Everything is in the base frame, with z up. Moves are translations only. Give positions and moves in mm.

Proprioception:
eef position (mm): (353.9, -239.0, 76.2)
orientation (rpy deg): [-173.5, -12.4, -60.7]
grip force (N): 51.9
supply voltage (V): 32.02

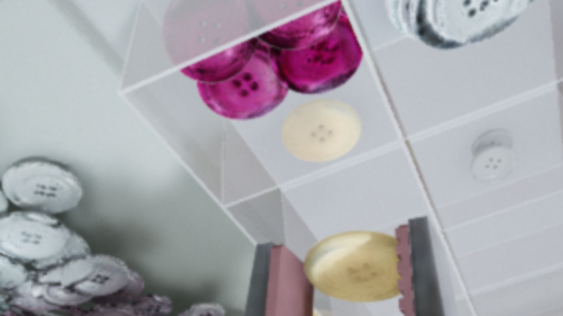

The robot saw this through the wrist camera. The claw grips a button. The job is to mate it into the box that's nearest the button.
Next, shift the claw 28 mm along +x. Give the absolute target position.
(381.9, -239.0, 76.2)
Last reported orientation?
[-173.5, -12.4, -60.7]
